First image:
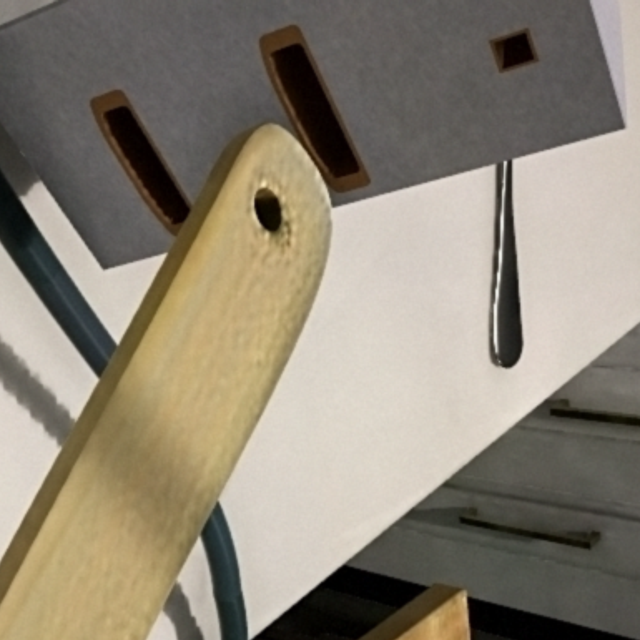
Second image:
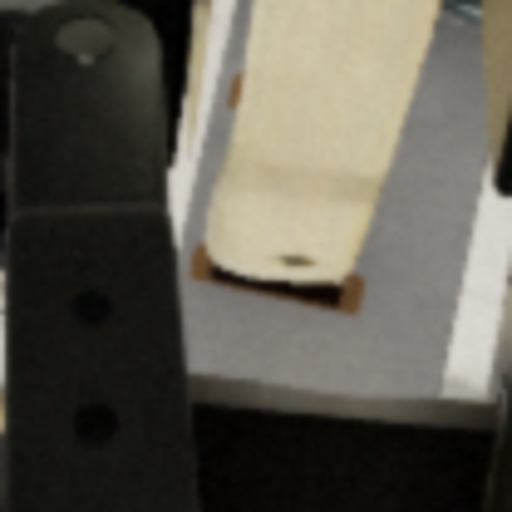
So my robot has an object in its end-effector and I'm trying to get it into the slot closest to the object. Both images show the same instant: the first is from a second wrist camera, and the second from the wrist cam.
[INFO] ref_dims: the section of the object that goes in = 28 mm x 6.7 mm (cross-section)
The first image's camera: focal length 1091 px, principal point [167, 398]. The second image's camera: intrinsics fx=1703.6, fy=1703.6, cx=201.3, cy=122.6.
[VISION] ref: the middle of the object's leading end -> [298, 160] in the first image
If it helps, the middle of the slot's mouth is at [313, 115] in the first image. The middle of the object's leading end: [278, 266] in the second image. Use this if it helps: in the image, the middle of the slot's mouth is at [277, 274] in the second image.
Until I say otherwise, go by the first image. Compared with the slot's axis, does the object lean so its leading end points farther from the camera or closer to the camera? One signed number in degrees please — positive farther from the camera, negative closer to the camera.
-5
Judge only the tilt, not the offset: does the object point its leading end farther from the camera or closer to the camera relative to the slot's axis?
Closer
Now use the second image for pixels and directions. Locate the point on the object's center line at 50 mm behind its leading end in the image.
[291, 197]
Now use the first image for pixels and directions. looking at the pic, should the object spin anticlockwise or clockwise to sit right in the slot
clockwise
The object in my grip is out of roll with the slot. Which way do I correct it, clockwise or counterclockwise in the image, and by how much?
Clockwise, by 7°.
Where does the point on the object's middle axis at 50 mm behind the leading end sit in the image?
[195, 370]
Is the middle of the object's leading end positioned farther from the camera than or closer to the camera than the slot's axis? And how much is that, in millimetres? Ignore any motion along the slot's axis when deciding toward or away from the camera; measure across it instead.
Farther, 0.4 mm
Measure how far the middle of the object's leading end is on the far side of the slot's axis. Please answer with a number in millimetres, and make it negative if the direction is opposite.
0.4
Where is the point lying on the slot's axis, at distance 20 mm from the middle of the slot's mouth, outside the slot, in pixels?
[296, 182]
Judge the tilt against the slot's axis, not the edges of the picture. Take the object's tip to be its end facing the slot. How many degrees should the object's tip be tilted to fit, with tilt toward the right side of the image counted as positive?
-8°
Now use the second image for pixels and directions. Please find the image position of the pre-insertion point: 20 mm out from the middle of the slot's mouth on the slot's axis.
[277, 267]
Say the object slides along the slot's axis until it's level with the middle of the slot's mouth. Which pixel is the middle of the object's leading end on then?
[278, 271]
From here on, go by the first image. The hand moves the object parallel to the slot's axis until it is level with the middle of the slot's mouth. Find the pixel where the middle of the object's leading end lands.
[310, 116]
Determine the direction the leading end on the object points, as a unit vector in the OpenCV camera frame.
[0.37, -0.75, 0.55]
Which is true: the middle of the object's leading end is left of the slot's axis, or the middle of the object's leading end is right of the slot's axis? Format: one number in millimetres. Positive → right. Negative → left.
-0.6
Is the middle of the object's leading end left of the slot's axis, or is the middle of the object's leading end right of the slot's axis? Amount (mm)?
Left, 0.6 mm
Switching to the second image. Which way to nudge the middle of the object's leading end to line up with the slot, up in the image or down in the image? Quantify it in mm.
Down, 0.7 mm
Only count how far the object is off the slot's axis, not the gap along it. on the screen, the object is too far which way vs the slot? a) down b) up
b
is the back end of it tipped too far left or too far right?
right
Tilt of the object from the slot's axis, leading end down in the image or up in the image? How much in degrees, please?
Down, 9°
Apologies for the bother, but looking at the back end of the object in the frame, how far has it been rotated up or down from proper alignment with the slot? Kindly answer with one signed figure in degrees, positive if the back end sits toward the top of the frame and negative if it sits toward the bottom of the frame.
+9°
